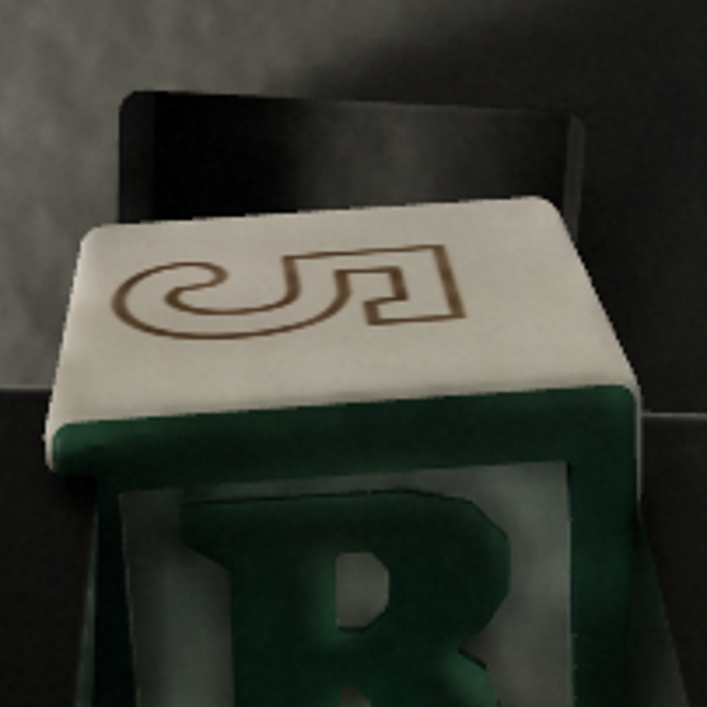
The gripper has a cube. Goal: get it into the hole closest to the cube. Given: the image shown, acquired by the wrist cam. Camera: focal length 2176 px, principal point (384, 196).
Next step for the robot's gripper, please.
Tilt the cube's back end 6° to the left, pivoting on its leading end. Twist it 5° clockwise, as seen from its back end. Shift the cube 3.1 mm nearer to the camera. Then push it straight in.

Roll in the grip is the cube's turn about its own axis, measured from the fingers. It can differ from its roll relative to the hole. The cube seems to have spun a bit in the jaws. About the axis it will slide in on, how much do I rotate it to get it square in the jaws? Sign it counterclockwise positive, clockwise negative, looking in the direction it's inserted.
-6°

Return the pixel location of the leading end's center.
(330, 424)

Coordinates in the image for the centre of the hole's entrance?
(342, 318)

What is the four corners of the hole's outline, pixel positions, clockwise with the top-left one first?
(116, 88), (587, 113), (555, 536), (112, 511)

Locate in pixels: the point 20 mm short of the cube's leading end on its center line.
(344, 568)

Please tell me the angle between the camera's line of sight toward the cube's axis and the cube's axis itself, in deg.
24

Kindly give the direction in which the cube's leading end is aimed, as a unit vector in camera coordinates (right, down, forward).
[-0.06, -0.31, 0.95]

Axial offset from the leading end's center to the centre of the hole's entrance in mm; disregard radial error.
11.4 mm

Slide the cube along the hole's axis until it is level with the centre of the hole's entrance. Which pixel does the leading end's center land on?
(340, 360)
